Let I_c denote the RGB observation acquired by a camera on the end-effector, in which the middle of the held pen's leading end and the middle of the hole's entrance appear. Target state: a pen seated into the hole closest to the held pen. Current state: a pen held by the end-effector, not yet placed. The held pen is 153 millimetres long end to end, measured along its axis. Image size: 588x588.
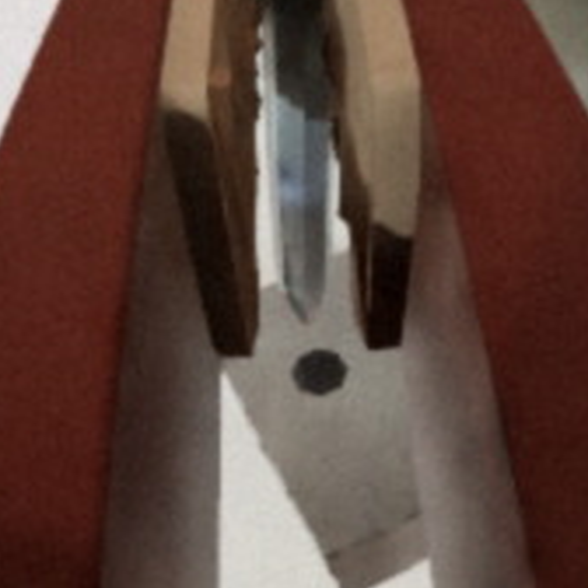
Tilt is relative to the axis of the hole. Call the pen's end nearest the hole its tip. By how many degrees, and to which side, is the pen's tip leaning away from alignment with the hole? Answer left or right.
5 degrees, left
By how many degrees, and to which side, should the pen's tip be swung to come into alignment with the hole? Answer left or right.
5 degrees, right
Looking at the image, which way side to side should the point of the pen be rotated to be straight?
Right
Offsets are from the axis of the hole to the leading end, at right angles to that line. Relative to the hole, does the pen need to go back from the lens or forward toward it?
Forward toward the lens, 3 mm.
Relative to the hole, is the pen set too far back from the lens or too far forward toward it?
Too far back from the lens, 3 mm.
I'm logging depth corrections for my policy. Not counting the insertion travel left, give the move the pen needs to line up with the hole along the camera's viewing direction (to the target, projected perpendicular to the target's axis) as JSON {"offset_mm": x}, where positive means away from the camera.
{"offset_mm": -3}
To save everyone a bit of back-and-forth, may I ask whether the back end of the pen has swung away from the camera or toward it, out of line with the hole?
Toward
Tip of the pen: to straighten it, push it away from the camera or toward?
Toward
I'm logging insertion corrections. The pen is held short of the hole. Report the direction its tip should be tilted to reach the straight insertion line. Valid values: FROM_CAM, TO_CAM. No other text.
TO_CAM
